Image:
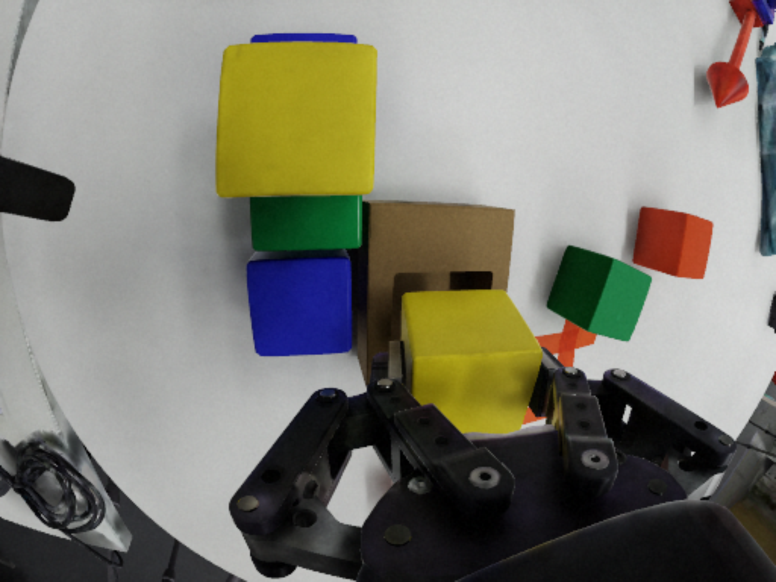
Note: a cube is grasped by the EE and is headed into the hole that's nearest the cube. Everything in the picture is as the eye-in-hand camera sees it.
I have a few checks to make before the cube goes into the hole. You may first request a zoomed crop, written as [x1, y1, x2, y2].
[360, 180, 580, 400]
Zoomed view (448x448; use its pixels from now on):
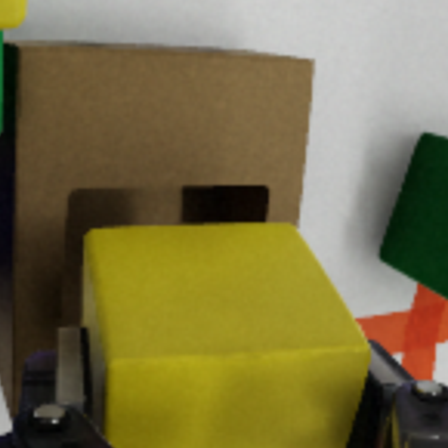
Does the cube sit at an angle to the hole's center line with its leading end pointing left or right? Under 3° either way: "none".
Right
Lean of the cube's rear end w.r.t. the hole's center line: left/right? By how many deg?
Left, 11°
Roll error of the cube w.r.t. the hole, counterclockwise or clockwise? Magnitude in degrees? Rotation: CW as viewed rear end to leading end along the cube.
Counterclockwise, 4°
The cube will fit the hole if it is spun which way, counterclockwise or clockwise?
clockwise
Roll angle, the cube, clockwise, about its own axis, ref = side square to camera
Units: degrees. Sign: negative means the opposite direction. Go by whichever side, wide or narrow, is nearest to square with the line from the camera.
17
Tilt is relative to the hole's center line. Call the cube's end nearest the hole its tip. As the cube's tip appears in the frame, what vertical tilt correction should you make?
Tip tilted down
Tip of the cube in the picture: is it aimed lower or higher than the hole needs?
higher
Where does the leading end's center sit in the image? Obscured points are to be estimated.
(184, 311)
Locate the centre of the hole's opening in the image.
(165, 287)
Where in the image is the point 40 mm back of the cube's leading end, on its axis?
(213, 424)
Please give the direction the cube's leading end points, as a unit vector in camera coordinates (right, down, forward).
[-0.01, -0.47, 0.88]
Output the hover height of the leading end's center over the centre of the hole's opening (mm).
14.4 mm
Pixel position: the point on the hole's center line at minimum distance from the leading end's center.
(185, 308)
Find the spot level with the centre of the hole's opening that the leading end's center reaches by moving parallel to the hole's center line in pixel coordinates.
(164, 290)
